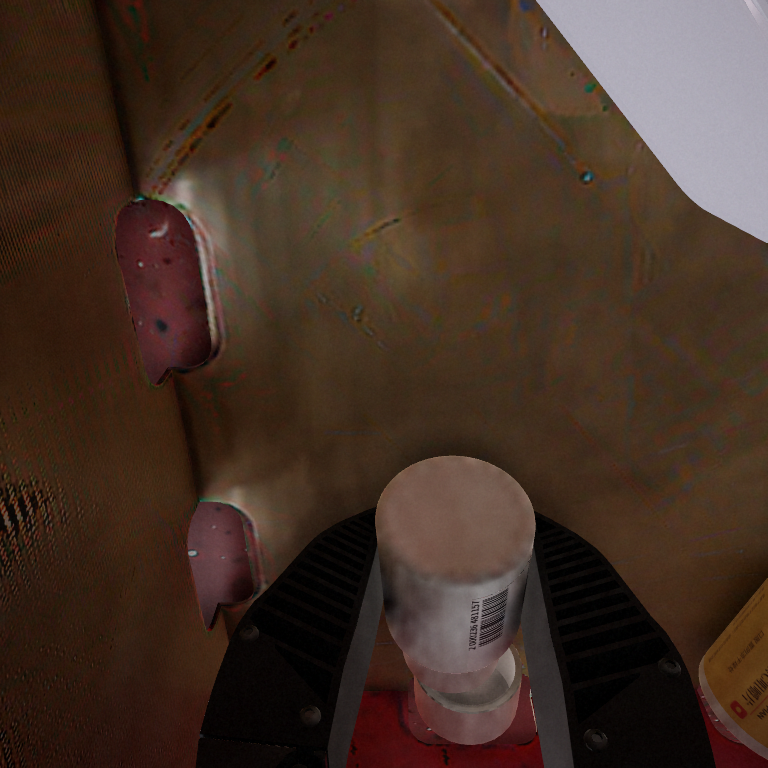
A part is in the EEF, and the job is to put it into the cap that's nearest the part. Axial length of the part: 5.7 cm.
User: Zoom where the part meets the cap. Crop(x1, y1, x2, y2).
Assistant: crop(300, 330, 700, 730)
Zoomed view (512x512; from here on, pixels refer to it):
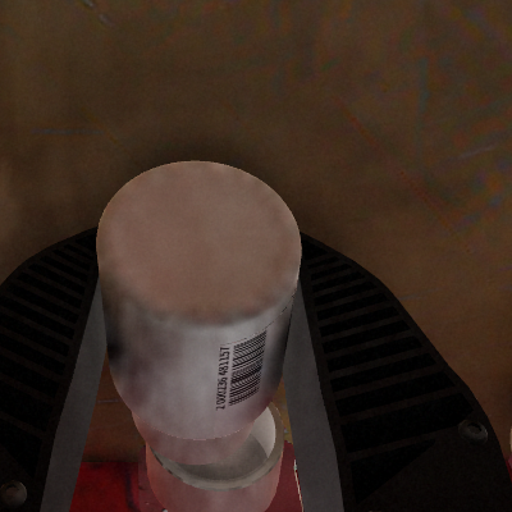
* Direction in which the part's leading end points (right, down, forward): [0.05, 0.75, 0.66]
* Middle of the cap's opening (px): (214, 425)
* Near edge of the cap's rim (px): (212, 481)
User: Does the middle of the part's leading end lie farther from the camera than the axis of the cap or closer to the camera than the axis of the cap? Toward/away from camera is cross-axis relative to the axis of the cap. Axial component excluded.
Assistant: Closer
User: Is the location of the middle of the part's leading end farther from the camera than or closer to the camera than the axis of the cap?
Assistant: Closer
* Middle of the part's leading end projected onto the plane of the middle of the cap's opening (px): (191, 435)
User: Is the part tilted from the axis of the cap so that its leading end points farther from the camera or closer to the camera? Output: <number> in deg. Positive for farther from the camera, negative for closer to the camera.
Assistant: 12
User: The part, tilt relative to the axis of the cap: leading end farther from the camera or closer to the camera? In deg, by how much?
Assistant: Farther, 12 degrees
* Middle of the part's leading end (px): (192, 401)
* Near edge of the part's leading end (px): (189, 464)
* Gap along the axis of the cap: 10.8 mm
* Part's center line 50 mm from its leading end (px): (197, 258)
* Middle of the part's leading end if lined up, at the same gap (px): (215, 391)
